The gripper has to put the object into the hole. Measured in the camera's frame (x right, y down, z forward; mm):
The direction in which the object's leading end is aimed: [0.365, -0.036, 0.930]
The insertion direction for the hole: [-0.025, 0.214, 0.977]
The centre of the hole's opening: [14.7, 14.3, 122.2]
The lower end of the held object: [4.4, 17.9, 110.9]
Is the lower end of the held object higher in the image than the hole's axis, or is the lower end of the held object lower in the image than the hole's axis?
lower

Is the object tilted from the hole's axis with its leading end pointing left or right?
right

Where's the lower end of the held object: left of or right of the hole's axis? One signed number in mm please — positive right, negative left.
-11

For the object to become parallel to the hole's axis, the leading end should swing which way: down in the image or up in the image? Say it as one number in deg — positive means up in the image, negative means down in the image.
-14
